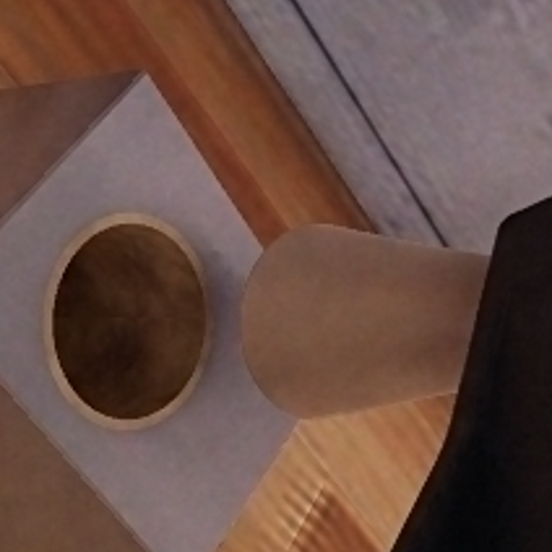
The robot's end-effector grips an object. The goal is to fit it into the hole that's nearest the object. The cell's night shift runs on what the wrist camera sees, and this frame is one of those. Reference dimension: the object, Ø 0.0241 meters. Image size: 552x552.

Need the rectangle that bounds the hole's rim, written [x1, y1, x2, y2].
[52, 223, 205, 419]
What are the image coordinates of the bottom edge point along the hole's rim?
[132, 419]
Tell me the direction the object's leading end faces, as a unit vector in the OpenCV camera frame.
[-0.75, 0.05, 0.66]
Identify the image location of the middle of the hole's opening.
[133, 321]
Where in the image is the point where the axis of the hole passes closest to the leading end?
[270, 320]
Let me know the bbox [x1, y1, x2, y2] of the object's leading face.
[235, 224, 390, 420]
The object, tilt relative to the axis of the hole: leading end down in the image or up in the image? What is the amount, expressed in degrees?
Down, 0.1 degrees
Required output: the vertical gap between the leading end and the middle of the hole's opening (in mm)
23.2 mm
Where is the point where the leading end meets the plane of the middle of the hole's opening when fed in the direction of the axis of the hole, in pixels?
[183, 322]
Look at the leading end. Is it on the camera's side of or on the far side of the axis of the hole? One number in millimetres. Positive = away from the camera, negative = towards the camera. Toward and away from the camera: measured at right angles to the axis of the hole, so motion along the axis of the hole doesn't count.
8.4
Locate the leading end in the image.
[317, 321]
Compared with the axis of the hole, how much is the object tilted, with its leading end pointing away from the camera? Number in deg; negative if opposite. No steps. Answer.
10.1
